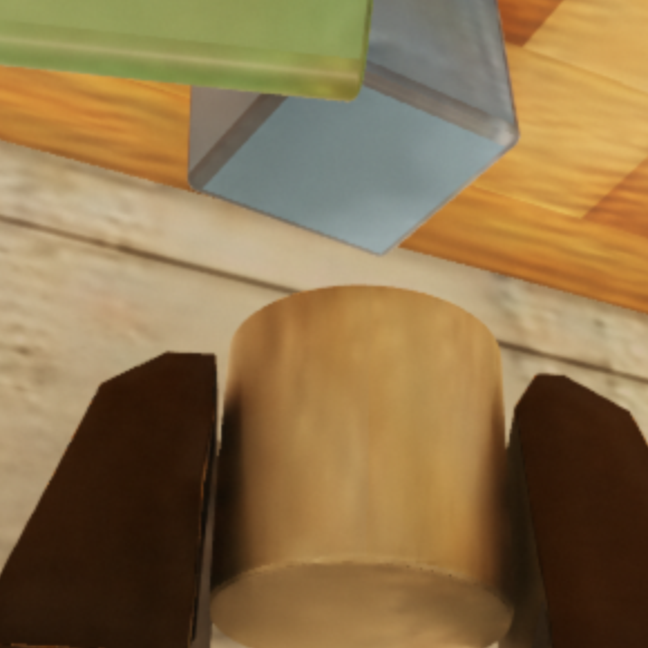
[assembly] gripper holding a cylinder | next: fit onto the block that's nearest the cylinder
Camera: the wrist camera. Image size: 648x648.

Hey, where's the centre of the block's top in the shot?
x=351, y=167

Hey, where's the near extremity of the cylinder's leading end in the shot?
x=359, y=281

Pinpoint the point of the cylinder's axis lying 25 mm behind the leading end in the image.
x=360, y=582

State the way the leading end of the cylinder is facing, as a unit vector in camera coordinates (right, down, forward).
[0.04, -0.79, 0.61]

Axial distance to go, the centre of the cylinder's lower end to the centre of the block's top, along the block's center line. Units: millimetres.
25.8 mm

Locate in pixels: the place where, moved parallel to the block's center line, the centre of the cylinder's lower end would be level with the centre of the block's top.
x=352, y=170

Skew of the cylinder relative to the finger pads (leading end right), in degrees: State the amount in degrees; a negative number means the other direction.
0

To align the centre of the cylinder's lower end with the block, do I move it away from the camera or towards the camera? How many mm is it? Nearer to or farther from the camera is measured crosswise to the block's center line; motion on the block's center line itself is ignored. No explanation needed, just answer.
towards, 0.6 mm
